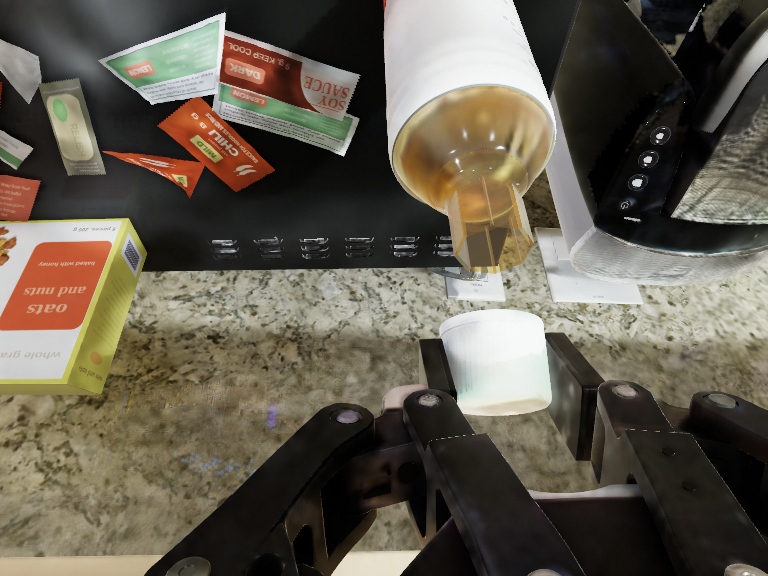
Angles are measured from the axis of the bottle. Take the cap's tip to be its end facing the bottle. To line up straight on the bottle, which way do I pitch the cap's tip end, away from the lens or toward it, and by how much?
Away from the lens, 11°

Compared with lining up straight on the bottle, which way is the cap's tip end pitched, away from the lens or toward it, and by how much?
Toward the lens, 11°

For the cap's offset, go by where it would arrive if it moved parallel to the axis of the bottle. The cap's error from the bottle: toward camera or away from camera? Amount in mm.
Away from camera, 1.8 mm.

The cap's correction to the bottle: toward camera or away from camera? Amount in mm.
Toward camera, 1.8 mm.

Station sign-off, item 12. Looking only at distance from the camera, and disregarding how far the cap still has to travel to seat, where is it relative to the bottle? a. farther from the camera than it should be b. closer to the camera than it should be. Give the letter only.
a

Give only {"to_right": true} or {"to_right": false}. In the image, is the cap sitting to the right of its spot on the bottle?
{"to_right": false}

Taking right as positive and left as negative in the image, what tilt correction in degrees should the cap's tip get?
-6°

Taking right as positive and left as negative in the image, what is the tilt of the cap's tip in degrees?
6°

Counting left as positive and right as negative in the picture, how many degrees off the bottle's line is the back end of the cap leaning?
6°
